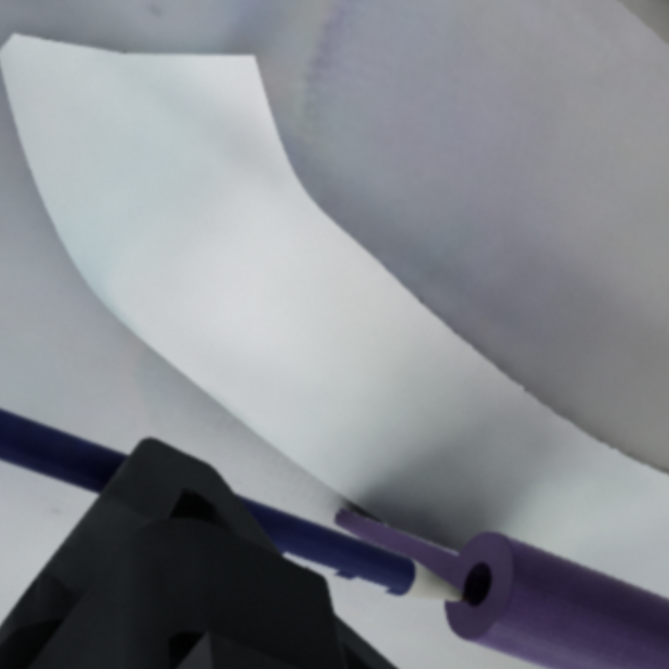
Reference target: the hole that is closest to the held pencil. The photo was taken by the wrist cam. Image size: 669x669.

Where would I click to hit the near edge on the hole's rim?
x=490, y=588
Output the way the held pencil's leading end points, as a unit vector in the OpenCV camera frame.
[0.83, 0.36, 0.42]
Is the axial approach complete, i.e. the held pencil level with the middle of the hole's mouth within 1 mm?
Yes
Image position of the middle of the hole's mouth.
x=477, y=584
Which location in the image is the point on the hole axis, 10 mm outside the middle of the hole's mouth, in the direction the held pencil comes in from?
x=434, y=568
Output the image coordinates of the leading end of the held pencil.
x=470, y=600
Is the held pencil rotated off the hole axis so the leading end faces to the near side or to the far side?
Far side
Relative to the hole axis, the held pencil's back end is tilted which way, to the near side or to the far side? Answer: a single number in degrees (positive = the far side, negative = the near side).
-9.9
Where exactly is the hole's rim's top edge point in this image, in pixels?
x=484, y=562
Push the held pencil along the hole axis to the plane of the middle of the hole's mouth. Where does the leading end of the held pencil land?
x=472, y=600
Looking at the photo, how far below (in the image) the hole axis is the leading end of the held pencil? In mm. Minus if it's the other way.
+3.3
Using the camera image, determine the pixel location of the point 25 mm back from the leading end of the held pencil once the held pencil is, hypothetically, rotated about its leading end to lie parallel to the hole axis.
x=360, y=559
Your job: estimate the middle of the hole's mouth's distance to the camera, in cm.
23.5 cm
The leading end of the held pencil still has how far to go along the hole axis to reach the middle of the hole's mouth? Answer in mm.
0.5 mm
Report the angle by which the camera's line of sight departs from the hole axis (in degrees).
56.8
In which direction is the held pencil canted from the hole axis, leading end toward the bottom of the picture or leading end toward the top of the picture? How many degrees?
0.4 degrees up
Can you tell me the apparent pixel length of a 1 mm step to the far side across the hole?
3.0
